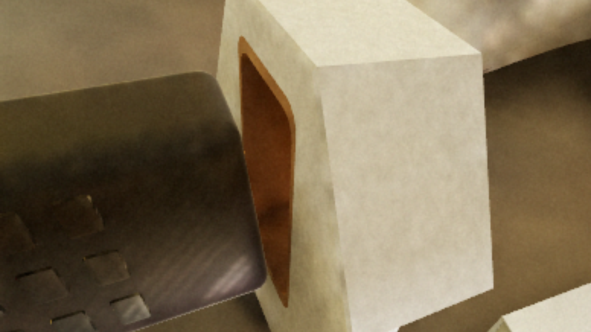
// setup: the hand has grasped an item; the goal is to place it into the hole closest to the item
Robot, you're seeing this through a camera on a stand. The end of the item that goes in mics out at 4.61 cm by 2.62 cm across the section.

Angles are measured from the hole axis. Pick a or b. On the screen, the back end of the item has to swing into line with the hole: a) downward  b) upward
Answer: b
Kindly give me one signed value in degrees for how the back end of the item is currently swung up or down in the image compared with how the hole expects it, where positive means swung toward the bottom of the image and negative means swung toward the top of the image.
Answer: +3°
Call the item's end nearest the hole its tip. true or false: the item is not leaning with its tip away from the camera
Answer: true
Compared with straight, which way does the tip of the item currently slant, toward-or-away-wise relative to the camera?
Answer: Toward the camera
